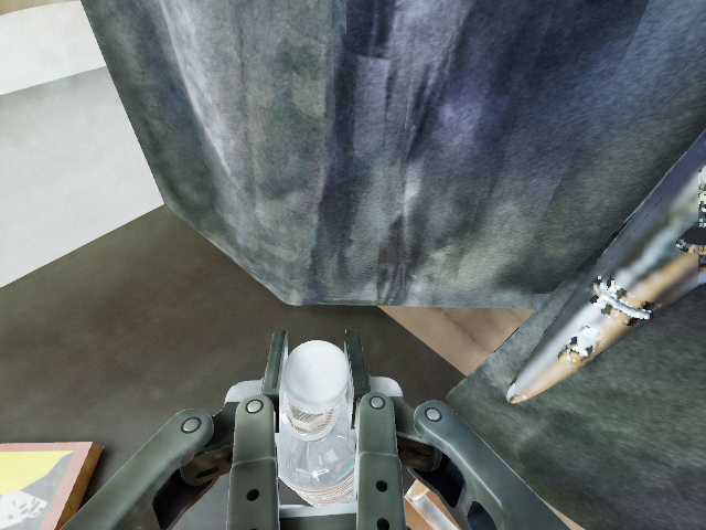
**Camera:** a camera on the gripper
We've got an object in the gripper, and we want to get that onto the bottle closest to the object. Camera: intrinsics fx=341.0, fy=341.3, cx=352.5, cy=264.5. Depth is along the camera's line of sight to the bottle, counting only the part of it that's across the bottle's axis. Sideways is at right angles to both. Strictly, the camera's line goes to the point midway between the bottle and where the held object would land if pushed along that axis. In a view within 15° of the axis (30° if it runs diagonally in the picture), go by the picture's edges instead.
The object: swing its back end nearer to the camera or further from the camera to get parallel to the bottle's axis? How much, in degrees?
Further, 3 degrees
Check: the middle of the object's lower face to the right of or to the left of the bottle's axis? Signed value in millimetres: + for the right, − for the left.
7
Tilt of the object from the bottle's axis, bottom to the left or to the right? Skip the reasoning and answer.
Left
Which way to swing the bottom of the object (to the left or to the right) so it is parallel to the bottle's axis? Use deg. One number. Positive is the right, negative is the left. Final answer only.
7
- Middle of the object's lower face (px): (316, 380)
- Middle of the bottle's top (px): (307, 401)
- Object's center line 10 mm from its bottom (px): (317, 371)
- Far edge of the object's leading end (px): (306, 352)
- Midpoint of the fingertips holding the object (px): (316, 346)
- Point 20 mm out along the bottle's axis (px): (302, 388)
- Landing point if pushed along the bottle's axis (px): (322, 401)
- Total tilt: 8 degrees
